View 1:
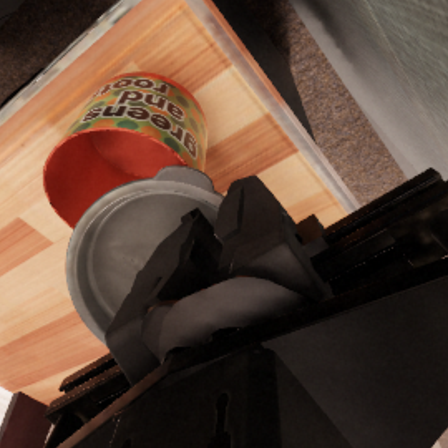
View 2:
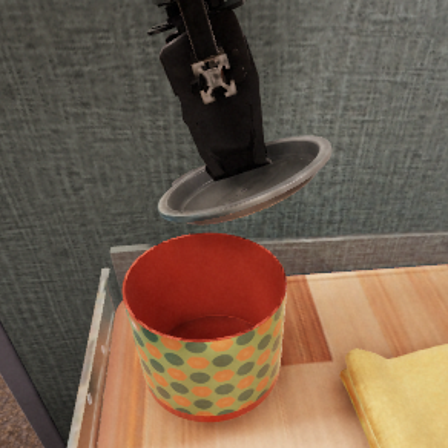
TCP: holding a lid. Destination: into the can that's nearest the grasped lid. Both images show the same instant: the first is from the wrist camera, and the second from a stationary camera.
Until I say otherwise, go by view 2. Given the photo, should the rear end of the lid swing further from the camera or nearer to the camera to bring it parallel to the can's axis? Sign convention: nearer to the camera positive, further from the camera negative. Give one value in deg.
13
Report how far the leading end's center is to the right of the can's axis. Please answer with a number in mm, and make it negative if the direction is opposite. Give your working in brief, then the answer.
Leading end at (247, 189), can at (205, 279)
Gap along the axis ≈ 29.7 mm
Pushed straight in, it lands at (247, 253)
Its miss has a component of 42.7 px to the right
Scale that way ≈ 2.47 px/mm
Offset = 42.7 / 2.47 = 17.3 mm
So: 17.3
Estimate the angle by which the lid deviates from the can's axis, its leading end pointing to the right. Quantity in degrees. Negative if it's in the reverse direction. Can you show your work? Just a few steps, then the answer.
Leading end at (247, 189)
10 mm back along its center line: (238, 163)
If it were straight, that would be at (247, 164)
The difference has a component of 9.3 px to the left
At about 2.8 px/mm, that's 9.3 / 2.8 = 3.3 mm
Its rear end leans asin(3.3 / 10) = 19° that way, so its leading end points to the right
So: 19
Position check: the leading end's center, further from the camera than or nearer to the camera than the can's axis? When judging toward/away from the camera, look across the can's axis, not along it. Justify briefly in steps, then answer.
View 2: leading end at (247, 189), can at (205, 279)
View 1: leading end at (168, 268), can at (121, 196)
Let g be the gap along the axis, d the offset away from view 2's camera, and s the offset to the right in view 2
s ≈ 17.3 mm
In view 2 it looks 32.1 mm out along the axis: 0.75 g + 0.66 d - 0.04 s = 32.1
In view 1 it looks 17.4 mm out along the axis: 0.69 g - 0.61 d + 0.39 s = 17.4
Solving: g = 29.6 mm, d = 16.0 mm
So: Further
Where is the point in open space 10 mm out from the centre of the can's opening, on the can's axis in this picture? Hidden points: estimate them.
(204, 259)
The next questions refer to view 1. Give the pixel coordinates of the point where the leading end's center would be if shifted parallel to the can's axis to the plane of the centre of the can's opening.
(179, 208)
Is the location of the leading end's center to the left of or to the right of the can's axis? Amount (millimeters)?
23.5 mm right
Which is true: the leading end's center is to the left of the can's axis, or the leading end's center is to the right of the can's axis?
Right
